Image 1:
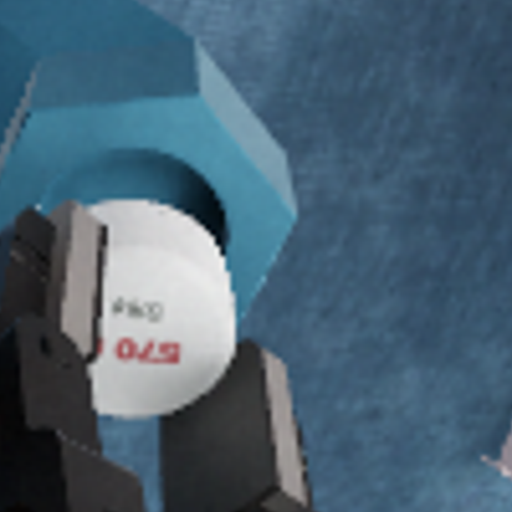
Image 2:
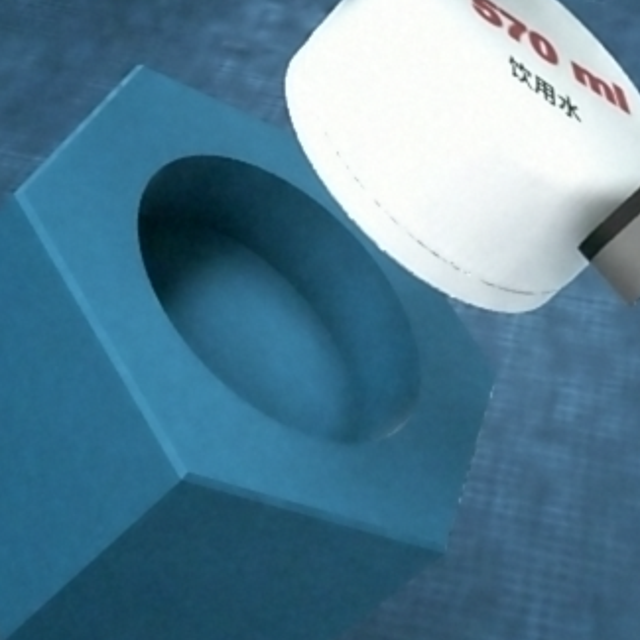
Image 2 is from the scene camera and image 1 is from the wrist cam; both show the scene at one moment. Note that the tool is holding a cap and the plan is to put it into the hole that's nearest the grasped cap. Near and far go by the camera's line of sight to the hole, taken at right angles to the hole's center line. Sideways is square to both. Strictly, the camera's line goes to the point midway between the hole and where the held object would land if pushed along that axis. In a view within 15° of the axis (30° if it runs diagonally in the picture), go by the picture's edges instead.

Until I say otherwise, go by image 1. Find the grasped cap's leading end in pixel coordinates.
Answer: (129,284)
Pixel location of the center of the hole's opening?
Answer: (131,235)
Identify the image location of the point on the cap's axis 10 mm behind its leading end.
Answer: (129,316)
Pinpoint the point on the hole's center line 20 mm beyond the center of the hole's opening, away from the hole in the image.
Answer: (128,291)
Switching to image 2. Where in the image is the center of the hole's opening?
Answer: (286,293)
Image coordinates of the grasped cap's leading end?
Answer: (423,176)
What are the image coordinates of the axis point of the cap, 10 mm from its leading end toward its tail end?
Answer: (493,106)
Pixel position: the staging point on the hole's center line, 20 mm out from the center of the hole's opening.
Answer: (416,170)
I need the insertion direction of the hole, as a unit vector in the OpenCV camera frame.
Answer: [-0.67, 0.61, 0.41]
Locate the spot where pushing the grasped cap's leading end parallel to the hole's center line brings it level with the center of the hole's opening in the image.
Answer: (285,306)
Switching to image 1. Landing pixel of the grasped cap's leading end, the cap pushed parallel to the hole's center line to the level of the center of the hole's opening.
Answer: (132,225)
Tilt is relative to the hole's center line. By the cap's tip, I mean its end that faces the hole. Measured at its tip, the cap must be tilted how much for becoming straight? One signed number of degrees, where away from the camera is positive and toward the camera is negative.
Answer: +2°
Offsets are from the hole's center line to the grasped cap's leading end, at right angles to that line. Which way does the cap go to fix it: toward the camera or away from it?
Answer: Away from the camera, 2 mm.
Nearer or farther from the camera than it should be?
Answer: nearer
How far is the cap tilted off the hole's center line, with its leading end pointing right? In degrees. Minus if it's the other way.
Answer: -1
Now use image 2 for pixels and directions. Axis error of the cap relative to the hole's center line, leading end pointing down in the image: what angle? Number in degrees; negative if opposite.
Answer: +2
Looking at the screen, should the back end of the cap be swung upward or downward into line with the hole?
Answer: downward
